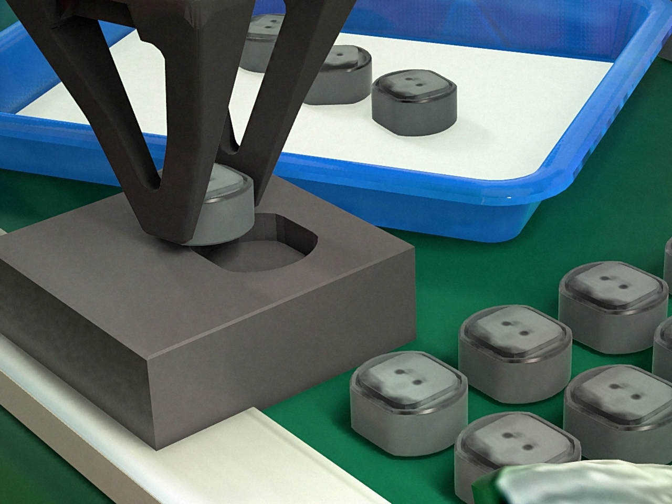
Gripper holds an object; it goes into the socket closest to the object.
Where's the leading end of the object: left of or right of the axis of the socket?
left
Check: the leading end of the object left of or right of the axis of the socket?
left
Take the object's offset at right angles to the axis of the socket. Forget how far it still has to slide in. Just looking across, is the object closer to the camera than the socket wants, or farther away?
farther away
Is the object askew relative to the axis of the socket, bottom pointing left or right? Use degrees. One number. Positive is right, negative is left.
-2
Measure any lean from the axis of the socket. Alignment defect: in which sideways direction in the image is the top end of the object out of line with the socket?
Right
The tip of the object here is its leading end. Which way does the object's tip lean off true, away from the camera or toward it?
Toward
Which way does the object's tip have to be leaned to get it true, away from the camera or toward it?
Away
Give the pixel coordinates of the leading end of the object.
[201, 226]
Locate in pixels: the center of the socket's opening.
[253, 241]
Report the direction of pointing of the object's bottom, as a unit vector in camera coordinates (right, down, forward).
[0.01, 0.91, 0.41]
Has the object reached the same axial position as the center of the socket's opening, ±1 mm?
yes
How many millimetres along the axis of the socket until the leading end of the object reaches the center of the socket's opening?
0.7 mm
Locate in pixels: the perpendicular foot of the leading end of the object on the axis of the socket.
[253, 239]
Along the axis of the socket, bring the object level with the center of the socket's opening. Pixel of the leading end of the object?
[201, 228]
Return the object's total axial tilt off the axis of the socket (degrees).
4 degrees
